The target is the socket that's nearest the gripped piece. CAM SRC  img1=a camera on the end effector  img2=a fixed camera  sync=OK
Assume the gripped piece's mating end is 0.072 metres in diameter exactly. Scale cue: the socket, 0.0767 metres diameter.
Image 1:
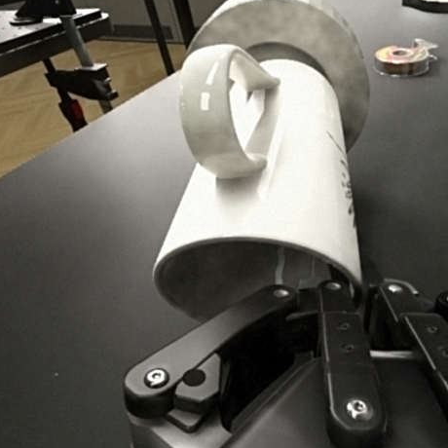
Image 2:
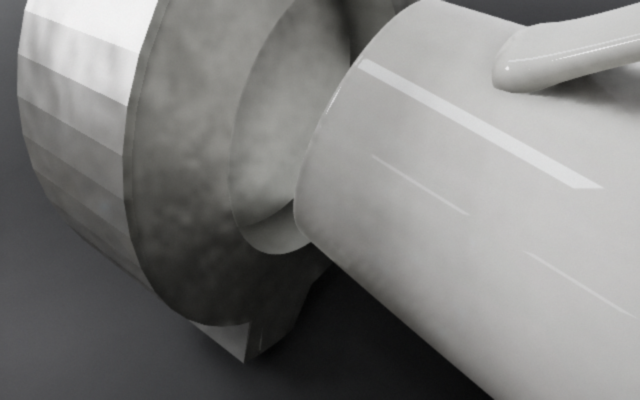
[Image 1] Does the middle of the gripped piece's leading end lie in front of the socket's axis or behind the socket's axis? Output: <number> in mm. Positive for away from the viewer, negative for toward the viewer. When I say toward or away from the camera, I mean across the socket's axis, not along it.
-1.6
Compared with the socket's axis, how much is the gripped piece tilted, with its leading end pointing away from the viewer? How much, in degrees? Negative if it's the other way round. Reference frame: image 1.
-10
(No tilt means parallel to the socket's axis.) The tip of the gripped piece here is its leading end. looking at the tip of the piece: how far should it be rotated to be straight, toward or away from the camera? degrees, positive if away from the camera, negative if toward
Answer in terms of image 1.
+10°
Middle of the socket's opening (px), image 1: [274, 105]
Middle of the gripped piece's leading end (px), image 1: [283, 111]
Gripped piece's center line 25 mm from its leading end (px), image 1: [279, 137]
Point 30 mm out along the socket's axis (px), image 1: [270, 127]
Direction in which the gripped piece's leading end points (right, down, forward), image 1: [0.07, -0.79, 0.61]
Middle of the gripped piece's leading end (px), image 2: [373, 129]
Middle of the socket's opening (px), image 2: [330, 128]
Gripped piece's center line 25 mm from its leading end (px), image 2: [455, 176]
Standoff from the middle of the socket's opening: 10.0 mm
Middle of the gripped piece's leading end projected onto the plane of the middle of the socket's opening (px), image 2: [343, 118]
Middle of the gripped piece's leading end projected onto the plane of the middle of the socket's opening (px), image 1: [284, 105]
